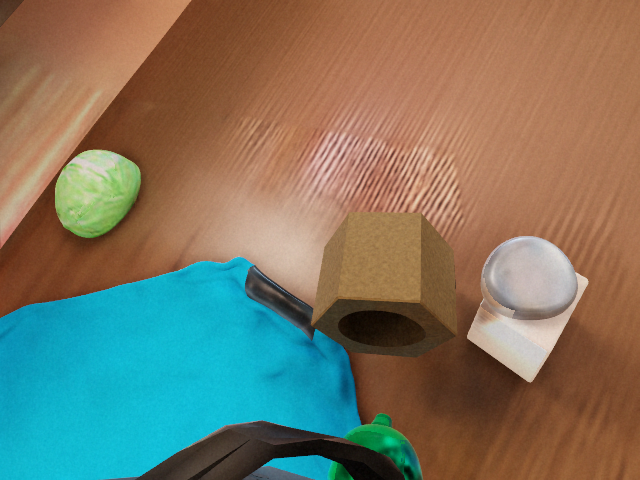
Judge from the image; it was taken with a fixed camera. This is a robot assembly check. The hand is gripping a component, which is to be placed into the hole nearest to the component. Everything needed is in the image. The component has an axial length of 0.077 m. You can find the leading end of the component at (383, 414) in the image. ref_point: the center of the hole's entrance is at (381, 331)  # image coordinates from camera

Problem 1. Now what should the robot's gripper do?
Swing the component's back end 3° right and 3° towards the camera, pivoting on its leading end. Move the component 2 mm left and 4 mm towards the camera. Then push it straight in.
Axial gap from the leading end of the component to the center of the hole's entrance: 26 mm
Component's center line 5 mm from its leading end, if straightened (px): (382, 431)
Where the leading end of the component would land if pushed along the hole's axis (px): (388, 337)
